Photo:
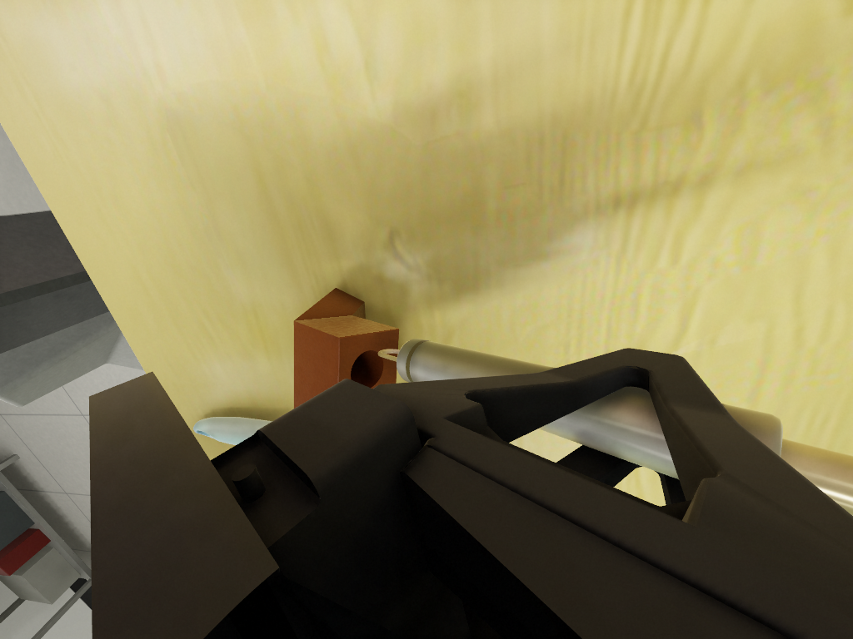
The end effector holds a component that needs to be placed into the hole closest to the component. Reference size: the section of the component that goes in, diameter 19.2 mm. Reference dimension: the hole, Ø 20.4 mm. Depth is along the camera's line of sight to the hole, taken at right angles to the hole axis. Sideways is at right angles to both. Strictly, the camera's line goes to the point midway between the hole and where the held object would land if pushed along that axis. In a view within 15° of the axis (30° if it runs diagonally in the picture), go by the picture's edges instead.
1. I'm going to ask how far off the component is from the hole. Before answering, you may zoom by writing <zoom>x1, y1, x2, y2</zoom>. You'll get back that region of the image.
<zoom>350, 260, 540, 450</zoom>
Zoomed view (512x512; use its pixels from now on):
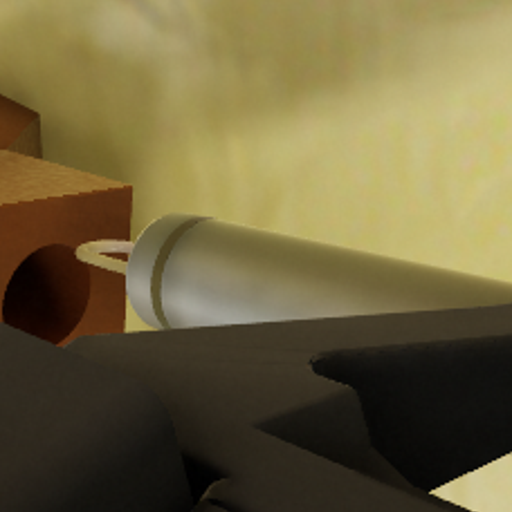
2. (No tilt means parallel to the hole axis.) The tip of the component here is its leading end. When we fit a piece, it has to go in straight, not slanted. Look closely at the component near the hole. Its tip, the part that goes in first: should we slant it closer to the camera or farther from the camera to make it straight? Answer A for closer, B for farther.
A
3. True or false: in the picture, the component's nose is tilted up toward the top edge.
False
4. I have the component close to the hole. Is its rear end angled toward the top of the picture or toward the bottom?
Top
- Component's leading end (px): (89, 246)
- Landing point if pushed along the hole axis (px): (56, 234)
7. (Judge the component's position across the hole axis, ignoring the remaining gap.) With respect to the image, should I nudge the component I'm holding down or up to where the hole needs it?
down
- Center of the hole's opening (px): (48, 297)
